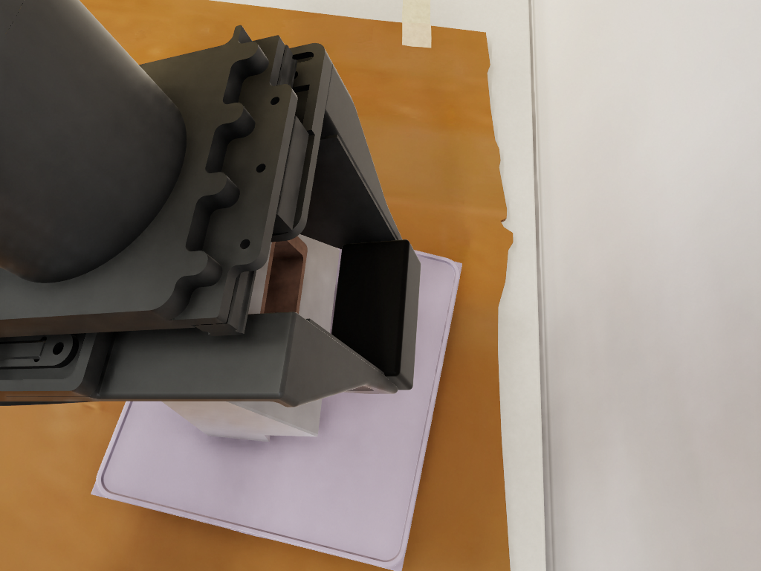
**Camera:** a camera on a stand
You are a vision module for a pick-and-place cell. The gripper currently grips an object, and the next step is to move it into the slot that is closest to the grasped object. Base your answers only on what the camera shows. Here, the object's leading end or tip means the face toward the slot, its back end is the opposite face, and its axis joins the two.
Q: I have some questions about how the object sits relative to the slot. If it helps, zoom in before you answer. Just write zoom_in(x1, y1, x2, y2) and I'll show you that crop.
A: zoom_in(200, 140, 550, 490)
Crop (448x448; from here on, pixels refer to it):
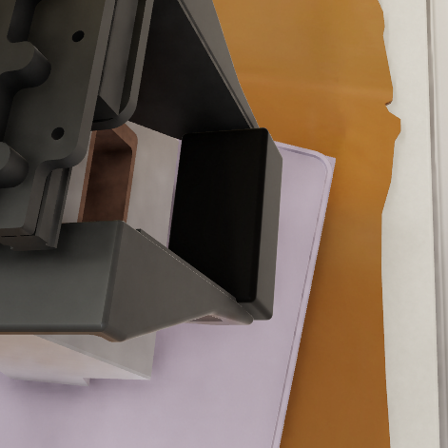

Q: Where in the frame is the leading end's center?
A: (183, 225)

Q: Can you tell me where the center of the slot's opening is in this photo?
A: (104, 215)

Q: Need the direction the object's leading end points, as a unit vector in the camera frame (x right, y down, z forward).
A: [-0.95, 0.05, 0.31]

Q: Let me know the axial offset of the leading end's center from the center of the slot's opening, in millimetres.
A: 23 mm

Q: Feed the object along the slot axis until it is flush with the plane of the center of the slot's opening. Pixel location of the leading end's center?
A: (112, 228)

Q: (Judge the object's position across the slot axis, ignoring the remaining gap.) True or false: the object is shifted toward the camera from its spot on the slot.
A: False

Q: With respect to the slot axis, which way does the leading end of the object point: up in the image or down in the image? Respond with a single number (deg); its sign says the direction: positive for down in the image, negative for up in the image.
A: -1

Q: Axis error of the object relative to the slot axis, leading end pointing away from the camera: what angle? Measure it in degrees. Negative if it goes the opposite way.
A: -2

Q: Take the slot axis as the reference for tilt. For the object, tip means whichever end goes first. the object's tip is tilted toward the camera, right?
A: yes

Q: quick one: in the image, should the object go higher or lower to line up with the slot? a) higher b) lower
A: a

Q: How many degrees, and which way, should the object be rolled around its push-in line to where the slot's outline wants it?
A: 2° counterclockwise.

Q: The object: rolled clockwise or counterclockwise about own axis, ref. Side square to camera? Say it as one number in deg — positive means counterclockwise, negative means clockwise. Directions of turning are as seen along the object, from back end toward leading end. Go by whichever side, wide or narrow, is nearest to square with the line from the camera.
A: -22
